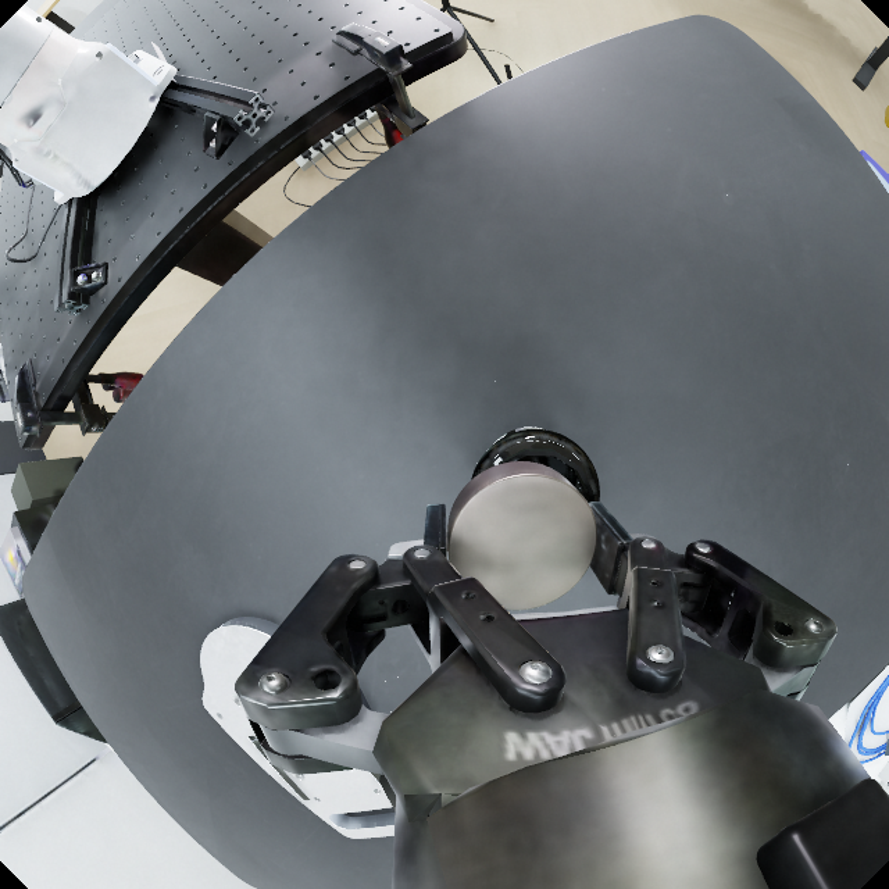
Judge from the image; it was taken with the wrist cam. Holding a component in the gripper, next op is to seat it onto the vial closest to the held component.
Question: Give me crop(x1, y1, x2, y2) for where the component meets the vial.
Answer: crop(330, 430, 630, 730)
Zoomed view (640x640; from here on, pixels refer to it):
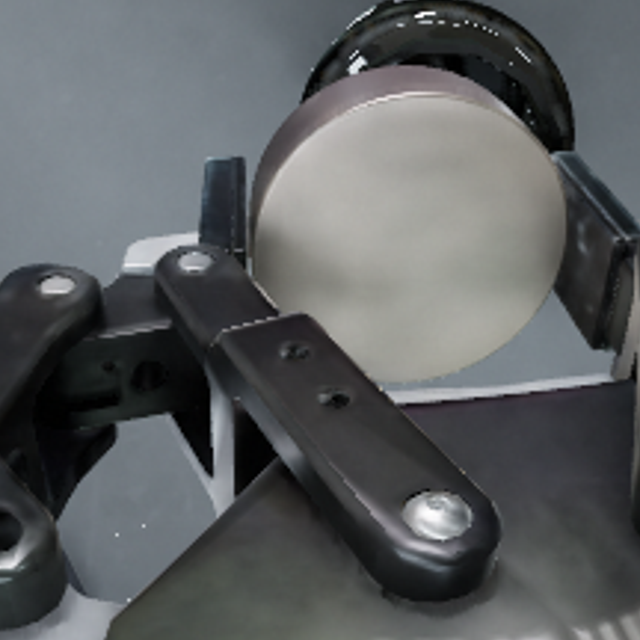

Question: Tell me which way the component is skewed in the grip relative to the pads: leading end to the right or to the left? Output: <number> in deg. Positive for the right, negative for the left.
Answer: 0

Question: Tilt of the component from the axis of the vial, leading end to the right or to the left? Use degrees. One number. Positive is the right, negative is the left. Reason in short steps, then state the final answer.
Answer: Leading end at [397, 207]
10 mm back along its center line: [406, 230]
If it were straight, that would be at [397, 221]
The difference has a component of 9.8 px to the right
At about 5.75 px/mm, that's 9.8 / 5.75 = 1.7 mm
Its back end leans asin(1.7 / 10) = 10° that way, so its leading end points to the left
Final answer: -10

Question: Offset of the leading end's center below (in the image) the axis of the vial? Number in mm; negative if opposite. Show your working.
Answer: Leading end at [397, 207], vial at [442, 164]
Gap along the axis ≈ 9.9 mm
Pushed straight on, it lands at [397, 194]
Its miss has a component of 31.2 px toward the bottom of the picture
Scale that way ≈ 5.02 px/mm
Offset = 31.2 / 5.02 = 6.2 mm
Final answer: 6.2

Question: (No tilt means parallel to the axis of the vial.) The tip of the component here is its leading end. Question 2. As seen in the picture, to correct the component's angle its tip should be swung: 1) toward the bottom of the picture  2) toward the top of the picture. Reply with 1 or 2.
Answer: 1

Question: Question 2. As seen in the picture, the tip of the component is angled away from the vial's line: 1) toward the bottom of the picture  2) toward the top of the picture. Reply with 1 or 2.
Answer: 2

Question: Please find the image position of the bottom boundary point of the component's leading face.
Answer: [388, 332]

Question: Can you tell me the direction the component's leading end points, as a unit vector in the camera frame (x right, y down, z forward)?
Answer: [-0.01, -0.21, 0.98]

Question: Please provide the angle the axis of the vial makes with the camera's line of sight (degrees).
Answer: 12
